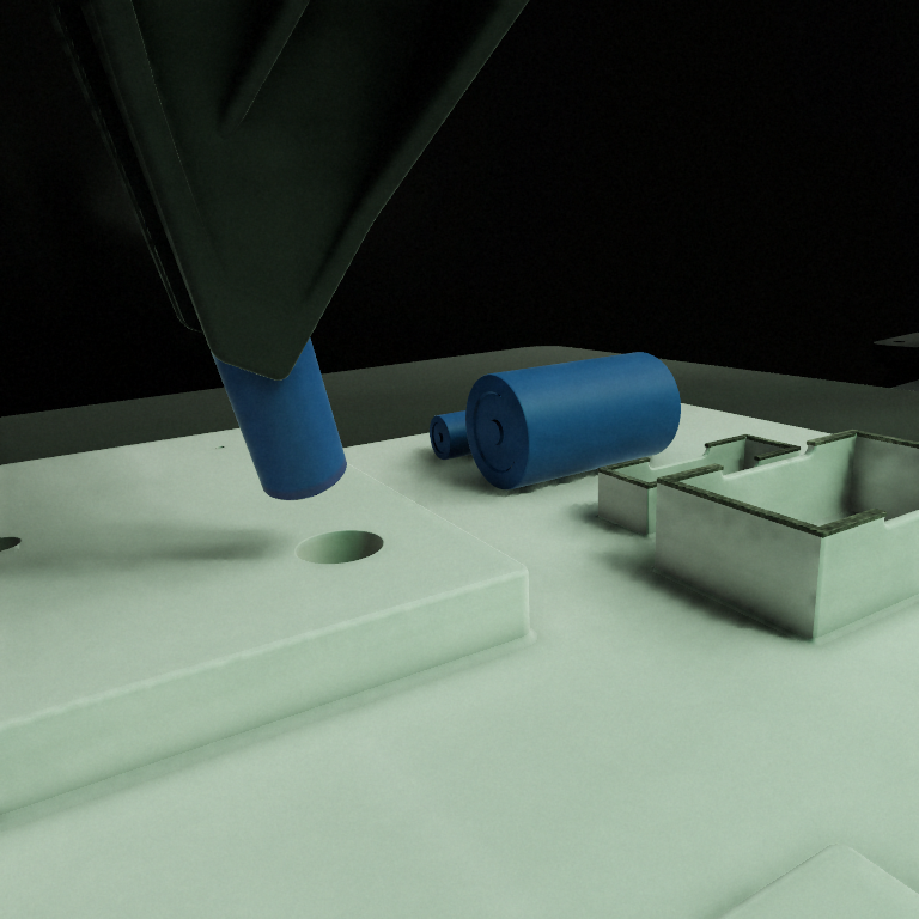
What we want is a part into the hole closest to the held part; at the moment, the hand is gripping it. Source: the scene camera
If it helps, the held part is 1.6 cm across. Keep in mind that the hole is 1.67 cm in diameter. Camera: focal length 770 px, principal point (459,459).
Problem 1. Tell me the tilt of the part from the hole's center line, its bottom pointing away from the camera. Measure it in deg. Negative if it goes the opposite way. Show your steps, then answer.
If it were straight, the part would be seen about 74° from end-on
It's seen about 58° from end-on
Its rear end leans 74 - 58 = 16° toward the camera, so its bottom points away from the camera
Answer: +16
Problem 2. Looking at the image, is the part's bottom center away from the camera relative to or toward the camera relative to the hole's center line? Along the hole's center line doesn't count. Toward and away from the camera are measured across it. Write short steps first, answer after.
Bottom at (305,475), hole at (339,545)
Gap along the axis ≈ 15.8 mm
Pushed straight in, it lands at (313,554)
Its miss has a component of 5.8 px toward the camera
Scale that way ≈ 1.93 px/mm
Offset = 5.8 / 1.93 = 3.0 mm
Answer: toward
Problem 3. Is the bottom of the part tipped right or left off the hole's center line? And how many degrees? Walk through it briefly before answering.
Bottom at (305,475)
10 mm back along its center line: (290,429)
If it were straight, that would be at (299,422)
The difference has a component of 10.0 px left
At about 5.71 px/mm, that's 10.0 / 5.71 = 1.8 mm
Its rear end leans asin(1.8 / 10) = 10° that way, so its bottom points right
Answer: right, 10°
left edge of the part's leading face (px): (262,485)
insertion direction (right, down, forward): [0.05, 0.96, 0.27]
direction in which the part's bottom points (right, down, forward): [0.16, 0.81, 0.56]
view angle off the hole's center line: 69°
